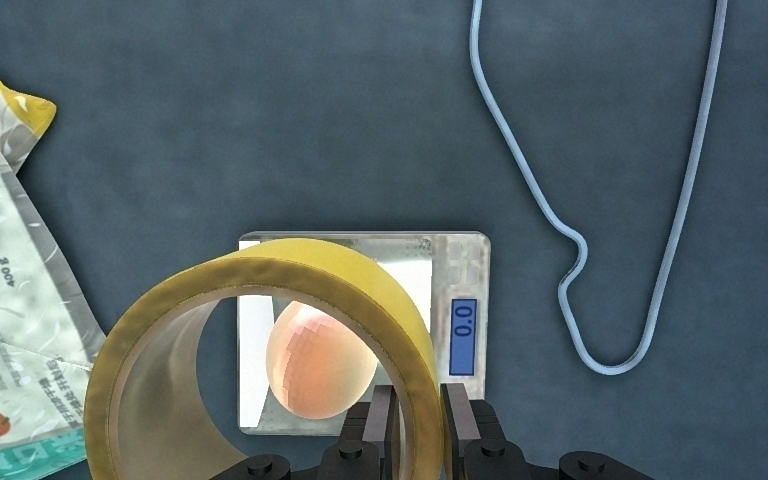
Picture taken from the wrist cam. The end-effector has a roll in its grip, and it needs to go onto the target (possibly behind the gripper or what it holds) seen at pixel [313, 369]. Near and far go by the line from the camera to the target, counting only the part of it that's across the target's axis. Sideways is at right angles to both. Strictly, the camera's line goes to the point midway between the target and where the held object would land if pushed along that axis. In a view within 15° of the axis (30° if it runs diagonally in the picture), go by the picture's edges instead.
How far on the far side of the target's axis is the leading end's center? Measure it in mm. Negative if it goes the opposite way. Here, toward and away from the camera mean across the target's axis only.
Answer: -1

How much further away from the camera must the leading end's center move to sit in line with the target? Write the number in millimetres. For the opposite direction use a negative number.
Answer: 1

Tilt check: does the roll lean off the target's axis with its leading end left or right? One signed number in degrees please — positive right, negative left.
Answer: 0.3
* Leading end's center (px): [300, 371]
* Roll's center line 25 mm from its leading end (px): [283, 398]
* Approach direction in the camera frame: [0.05, -0.09, 0.99]
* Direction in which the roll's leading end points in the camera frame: [0.06, -0.10, 0.99]
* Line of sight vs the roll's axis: 23.7°
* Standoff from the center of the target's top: 12 mm
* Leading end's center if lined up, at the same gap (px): [308, 380]
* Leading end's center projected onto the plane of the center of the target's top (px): [306, 361]
